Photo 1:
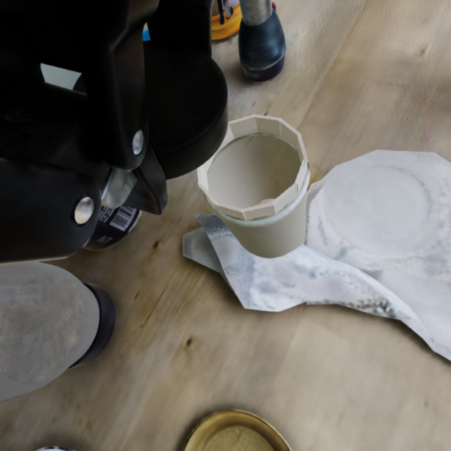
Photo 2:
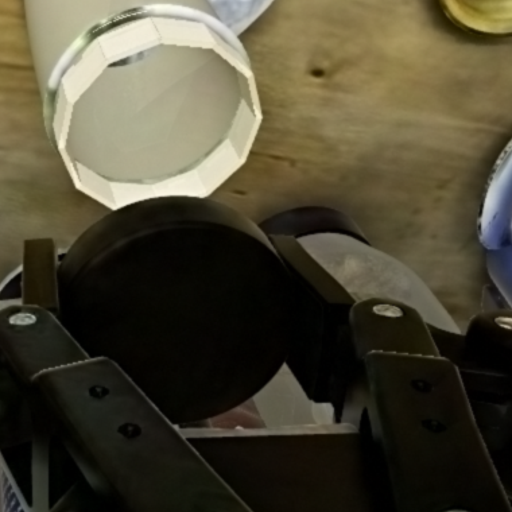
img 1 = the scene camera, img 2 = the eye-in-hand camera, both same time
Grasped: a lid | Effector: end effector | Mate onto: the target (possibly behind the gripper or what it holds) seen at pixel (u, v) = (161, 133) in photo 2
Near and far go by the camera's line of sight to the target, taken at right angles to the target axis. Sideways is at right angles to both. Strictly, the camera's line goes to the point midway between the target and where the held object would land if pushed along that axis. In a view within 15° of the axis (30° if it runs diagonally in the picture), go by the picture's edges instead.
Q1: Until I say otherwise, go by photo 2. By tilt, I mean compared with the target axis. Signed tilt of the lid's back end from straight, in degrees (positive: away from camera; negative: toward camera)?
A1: -14°

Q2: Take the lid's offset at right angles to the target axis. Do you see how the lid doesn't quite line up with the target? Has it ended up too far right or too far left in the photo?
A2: It's ended up too far left.

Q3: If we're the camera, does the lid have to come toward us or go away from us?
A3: toward us
